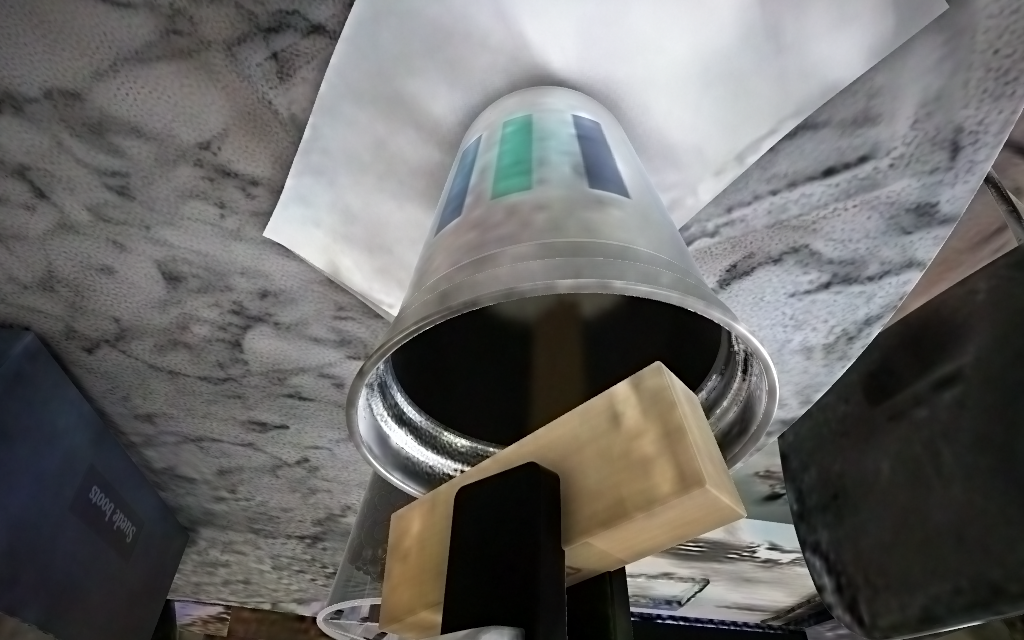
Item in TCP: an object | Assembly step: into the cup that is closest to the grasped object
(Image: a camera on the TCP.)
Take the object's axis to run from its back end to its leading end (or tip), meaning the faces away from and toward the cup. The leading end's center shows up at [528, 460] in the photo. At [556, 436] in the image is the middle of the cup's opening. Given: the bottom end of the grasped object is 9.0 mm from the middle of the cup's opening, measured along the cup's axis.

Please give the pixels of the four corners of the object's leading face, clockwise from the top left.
[390, 513], [658, 358], [697, 395], [436, 532]

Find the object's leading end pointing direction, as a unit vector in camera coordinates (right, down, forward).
[-0.06, -0.67, 0.74]

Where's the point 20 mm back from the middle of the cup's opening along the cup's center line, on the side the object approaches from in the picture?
[559, 520]

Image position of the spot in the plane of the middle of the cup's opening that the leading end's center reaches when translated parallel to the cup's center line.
[528, 424]

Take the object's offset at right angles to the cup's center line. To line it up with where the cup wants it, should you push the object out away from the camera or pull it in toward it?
Push out

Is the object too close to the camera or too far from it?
Too close

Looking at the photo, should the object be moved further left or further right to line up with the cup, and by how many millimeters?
Further right, 6.4 mm

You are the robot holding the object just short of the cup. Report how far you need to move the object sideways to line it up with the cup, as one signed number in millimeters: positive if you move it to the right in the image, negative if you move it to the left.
+6.4 mm

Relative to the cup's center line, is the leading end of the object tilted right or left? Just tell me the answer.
Left

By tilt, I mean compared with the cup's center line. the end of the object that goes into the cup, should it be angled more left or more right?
right

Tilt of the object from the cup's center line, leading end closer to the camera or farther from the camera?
Farther

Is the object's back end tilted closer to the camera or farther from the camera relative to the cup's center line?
Closer
